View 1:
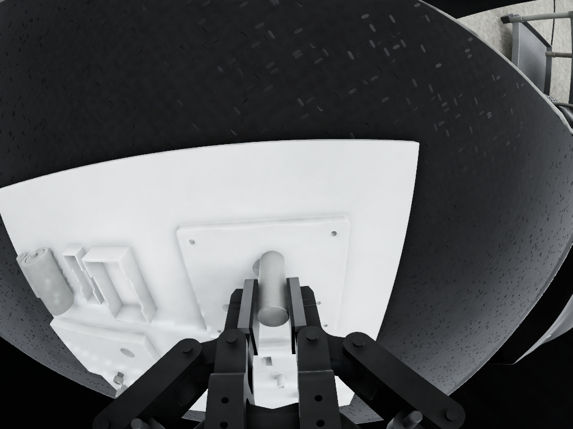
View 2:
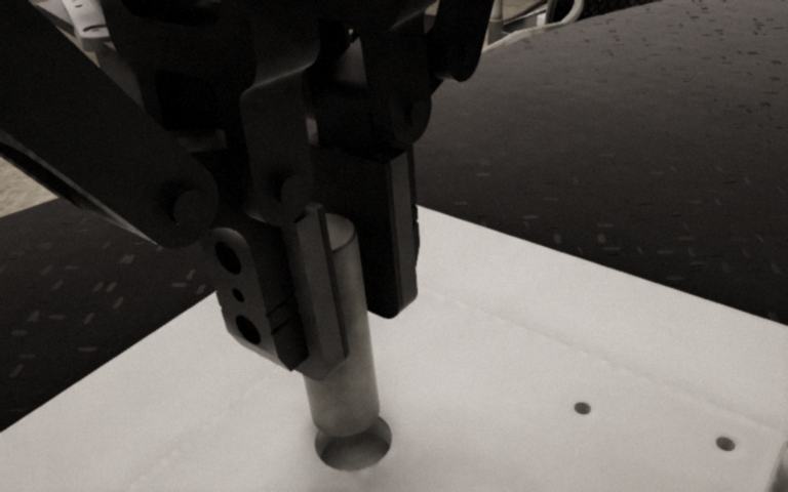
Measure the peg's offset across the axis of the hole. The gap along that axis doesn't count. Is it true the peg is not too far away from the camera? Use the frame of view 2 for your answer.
No
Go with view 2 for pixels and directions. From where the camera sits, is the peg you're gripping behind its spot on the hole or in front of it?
Behind
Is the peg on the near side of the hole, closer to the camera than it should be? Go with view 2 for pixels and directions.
No
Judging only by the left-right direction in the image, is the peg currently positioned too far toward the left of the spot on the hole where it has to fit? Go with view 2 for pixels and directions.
Yes
